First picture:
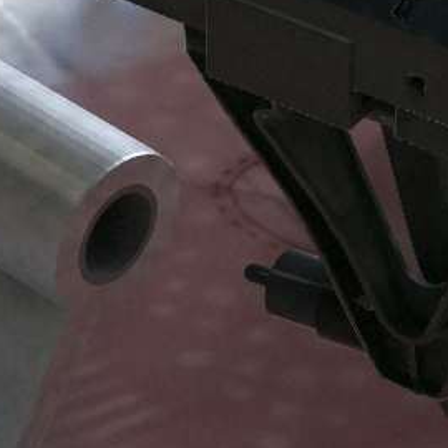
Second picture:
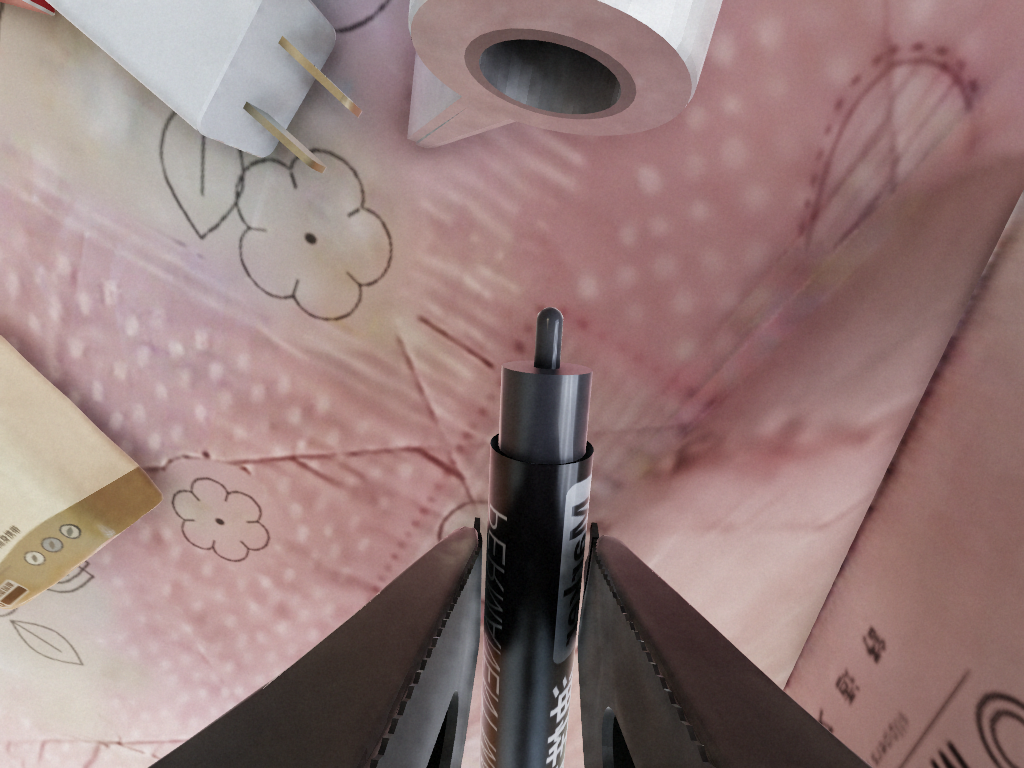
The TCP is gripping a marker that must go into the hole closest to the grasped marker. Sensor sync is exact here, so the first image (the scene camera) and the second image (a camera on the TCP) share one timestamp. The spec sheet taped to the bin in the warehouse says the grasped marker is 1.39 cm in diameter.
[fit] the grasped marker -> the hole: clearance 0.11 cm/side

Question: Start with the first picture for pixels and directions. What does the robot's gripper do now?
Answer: Swing the marker's back end 11° toward the bottom of the picture, pivoting on its leading end. Move the marker 6 mm toward the bottom of the picture and 2 mm toward the viewer. Then slide it straight in.
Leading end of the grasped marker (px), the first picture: (245, 270)
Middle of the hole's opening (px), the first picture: (118, 234)
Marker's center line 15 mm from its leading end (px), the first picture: (321, 295)
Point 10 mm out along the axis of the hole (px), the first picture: (161, 260)
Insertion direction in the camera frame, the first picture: [-0.76, -0.44, 0.49]
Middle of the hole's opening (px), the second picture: (549, 83)
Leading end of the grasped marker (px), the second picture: (550, 306)
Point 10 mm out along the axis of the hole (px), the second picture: (530, 180)
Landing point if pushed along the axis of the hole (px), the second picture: (603, 83)
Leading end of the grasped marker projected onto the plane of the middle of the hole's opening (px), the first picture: (141, 208)
